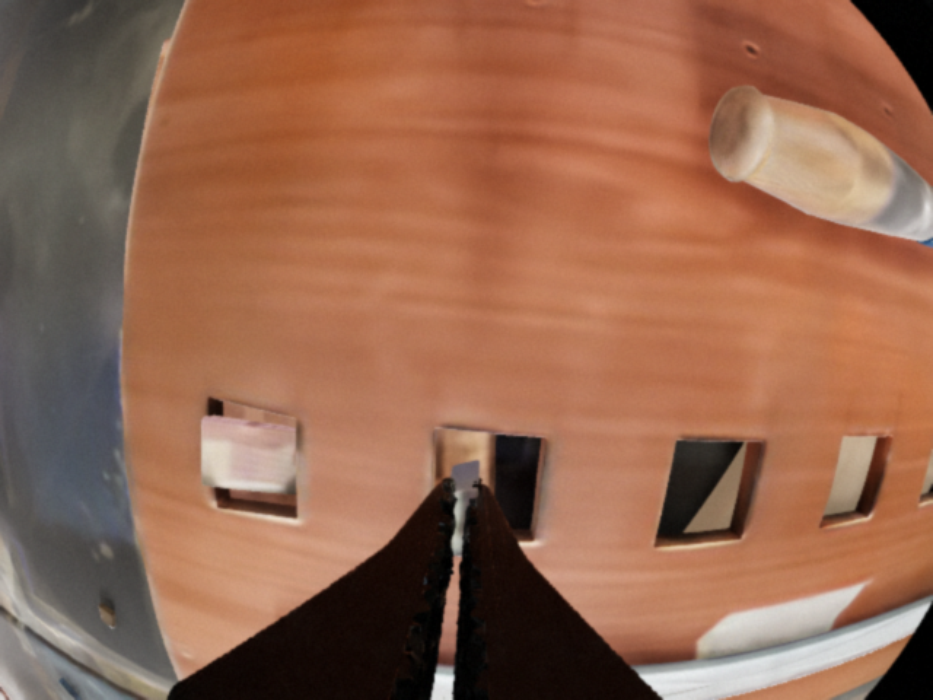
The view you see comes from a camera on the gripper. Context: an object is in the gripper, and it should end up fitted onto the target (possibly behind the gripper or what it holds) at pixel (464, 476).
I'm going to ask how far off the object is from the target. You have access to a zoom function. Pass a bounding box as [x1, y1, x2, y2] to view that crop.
[340, 300, 610, 570]
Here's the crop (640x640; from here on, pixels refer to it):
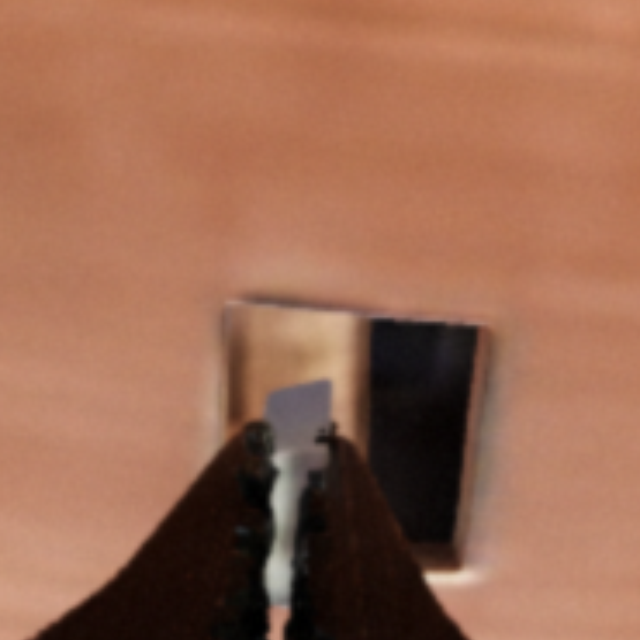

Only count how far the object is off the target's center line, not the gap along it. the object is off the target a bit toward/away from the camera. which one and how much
toward, 7.7 mm

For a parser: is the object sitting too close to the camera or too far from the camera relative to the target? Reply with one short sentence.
It is too close to the camera.

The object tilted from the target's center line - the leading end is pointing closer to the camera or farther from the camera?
closer

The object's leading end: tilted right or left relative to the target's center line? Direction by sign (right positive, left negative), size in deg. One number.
0

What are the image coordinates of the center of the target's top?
[295, 417]

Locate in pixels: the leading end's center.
[293, 453]

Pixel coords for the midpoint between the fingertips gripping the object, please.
[291, 475]

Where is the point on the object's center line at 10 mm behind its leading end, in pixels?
[287, 515]

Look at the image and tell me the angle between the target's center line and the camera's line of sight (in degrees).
21

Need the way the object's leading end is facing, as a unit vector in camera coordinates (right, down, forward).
[0.05, -0.28, 0.96]

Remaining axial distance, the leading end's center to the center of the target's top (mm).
29.9 mm

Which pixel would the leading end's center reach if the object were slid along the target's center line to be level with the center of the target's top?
[302, 361]
